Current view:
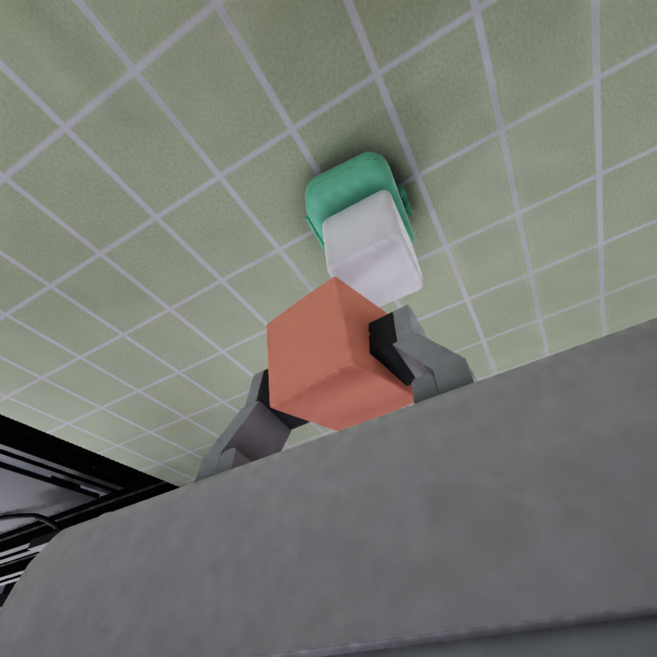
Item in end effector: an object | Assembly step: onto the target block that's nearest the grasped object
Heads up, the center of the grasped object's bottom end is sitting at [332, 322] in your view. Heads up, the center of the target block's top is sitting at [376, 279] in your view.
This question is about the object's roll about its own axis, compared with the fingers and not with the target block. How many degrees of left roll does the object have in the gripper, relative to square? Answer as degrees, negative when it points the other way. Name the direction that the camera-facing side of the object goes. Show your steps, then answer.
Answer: Across its leading end, its midline runs from [300, 343] to [368, 297]
Square in the fingers, that would run from [294, 339] to [373, 302]
So it's rolled about 12° left
Answer: 12

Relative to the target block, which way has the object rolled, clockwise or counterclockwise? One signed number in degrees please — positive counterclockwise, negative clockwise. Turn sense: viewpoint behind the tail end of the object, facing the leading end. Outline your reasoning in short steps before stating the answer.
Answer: Across its leading end, its midline runs from [300, 343] to [368, 297]
Matched to the target block, that would run from [292, 338] to [375, 304]
So it's rolled about 16° counterclockwise
Answer: 16

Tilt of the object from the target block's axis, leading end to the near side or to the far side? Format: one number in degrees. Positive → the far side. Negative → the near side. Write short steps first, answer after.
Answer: If it were straight, the object would be seen about 46° from end-on
It's seen about 51° from end-on
Its tail end leans 51 - 46 = 5° to the far side, so its leading end points to the near side
Answer: -5

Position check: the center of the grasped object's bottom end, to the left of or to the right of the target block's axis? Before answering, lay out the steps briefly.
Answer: Leading end at [332, 322], target block at [376, 279]
Gap along the axis ≈ 22.5 mm
Pushed straight on, it lands at [327, 283]
Its miss has a component of 48.7 px left
Scale that way ≈ 2.44 px/mm
Offset = 48.7 / 2.44 = 20.0 mm
Answer: Left

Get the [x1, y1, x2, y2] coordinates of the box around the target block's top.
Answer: [322, 231, 427, 318]

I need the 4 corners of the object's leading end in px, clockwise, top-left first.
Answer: [265, 325], [334, 273], [397, 318], [330, 359]

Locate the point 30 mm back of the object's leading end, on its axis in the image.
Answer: [342, 393]

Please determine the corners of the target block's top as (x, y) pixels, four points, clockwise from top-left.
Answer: [322, 269], [401, 231], [427, 288], [356, 318]

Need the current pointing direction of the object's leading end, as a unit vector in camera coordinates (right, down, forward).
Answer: [-0.10, -0.78, 0.62]

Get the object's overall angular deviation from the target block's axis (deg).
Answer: 5 degrees
